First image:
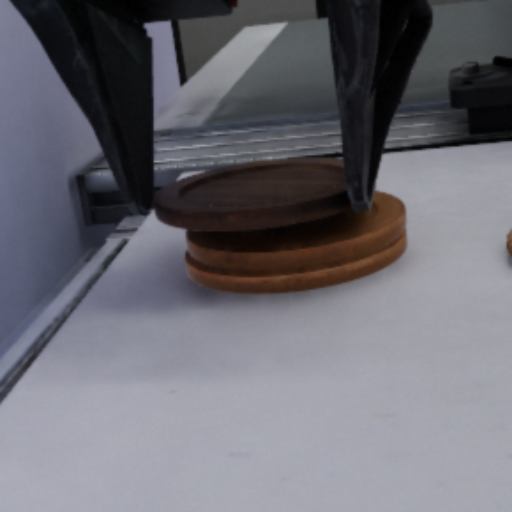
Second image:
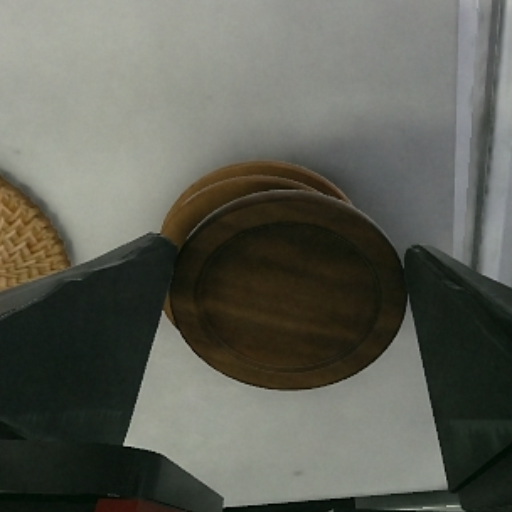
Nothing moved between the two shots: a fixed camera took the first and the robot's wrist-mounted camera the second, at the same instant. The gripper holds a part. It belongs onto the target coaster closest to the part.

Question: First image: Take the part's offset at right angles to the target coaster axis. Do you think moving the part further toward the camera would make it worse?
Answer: No
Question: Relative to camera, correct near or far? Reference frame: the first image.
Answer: Near
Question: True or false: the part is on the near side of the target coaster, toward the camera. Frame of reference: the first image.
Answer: False
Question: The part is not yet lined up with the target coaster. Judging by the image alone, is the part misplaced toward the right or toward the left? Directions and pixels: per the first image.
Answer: Toward the left
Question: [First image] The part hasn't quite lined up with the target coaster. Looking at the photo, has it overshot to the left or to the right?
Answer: It has overshot to the left.
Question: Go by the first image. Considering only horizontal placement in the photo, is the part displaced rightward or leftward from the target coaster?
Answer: It's displaced leftward.
